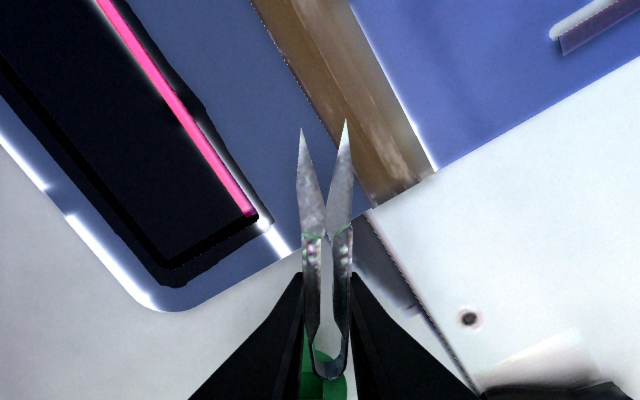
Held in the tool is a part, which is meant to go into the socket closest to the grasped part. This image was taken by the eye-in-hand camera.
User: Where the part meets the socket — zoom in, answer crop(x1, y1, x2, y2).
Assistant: crop(230, 190, 440, 400)
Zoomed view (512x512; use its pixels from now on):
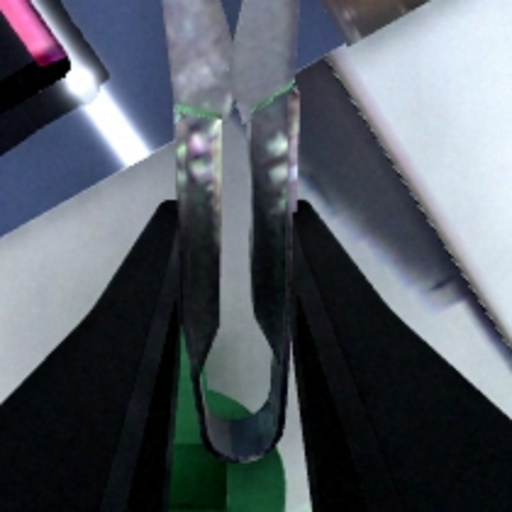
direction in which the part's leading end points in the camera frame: [0.02, 0.95, 0.31]
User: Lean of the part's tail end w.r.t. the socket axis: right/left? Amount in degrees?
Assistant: 1° left
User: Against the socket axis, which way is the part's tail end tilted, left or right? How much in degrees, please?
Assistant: 1° left
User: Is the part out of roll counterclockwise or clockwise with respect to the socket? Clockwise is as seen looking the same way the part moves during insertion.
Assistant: counterclockwise
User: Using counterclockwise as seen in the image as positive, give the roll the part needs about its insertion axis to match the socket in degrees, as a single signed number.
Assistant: -6
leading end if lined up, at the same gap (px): [168, 442]
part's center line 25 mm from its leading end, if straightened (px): [241, 329]
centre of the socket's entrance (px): [168, 475]
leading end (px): [240, 443]
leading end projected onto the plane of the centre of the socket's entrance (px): [240, 476]
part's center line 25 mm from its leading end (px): [239, 338]
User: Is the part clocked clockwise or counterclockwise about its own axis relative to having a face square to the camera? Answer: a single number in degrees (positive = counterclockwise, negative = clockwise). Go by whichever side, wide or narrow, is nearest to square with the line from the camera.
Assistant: 8
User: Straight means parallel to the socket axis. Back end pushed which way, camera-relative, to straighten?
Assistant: Away from the camera.
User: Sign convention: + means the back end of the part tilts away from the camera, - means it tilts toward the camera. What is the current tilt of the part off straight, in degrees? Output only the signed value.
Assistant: -5
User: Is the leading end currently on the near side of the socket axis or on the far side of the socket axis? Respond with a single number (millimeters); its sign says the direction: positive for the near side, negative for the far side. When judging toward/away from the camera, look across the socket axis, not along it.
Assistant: 0.7
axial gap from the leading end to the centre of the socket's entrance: 7.6 mm
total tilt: 5°
